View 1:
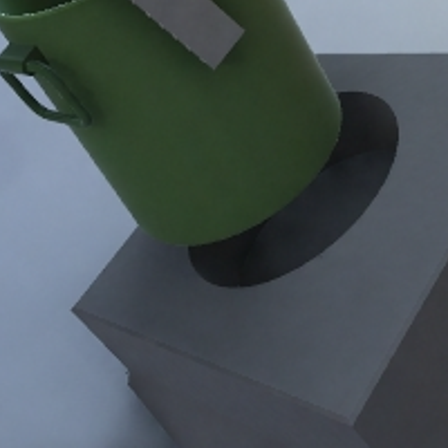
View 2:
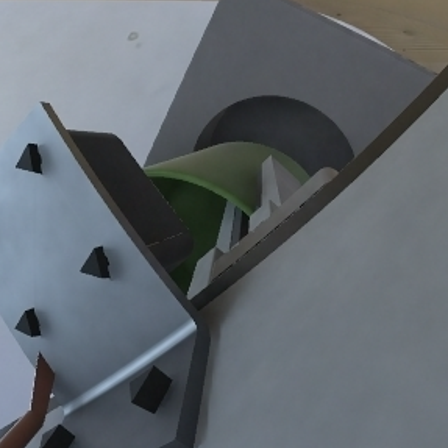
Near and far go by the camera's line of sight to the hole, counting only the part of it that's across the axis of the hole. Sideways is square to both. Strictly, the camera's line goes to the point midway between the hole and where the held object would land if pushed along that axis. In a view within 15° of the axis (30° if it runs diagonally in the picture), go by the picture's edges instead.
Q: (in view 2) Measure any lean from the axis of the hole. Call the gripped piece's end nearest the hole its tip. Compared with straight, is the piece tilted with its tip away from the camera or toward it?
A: It's tilted with its tip away from the camera.
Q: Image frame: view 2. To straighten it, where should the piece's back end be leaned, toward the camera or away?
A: It should be leaned away from the camera.
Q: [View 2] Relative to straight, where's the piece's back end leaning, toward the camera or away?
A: It's leaning toward the camera.
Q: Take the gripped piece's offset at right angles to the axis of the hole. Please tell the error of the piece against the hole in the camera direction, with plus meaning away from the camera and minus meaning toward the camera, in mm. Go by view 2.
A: +22.7 mm
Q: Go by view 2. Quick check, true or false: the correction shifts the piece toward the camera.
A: True
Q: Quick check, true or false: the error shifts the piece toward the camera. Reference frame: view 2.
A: False
